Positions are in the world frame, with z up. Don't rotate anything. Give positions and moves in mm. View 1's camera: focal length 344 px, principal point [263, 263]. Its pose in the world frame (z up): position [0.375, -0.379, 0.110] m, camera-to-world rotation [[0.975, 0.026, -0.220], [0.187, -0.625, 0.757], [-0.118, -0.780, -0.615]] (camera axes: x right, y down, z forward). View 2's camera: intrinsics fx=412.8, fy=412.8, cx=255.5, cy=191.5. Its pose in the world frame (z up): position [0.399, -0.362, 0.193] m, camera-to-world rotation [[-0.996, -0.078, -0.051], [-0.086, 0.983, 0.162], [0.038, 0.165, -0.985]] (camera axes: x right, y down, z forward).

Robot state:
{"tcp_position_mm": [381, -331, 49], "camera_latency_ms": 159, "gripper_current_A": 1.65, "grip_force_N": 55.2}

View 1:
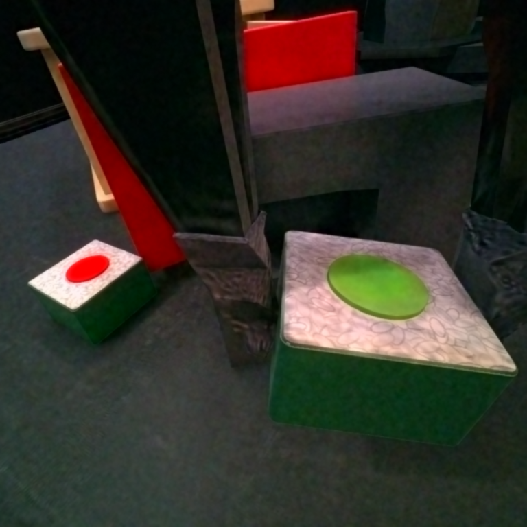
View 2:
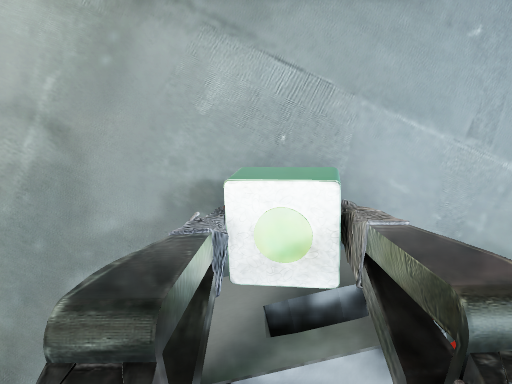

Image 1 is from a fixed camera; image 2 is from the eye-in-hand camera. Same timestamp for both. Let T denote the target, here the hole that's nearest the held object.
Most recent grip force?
55.2 N
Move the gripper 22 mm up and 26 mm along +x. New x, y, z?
[407, -331, 71]
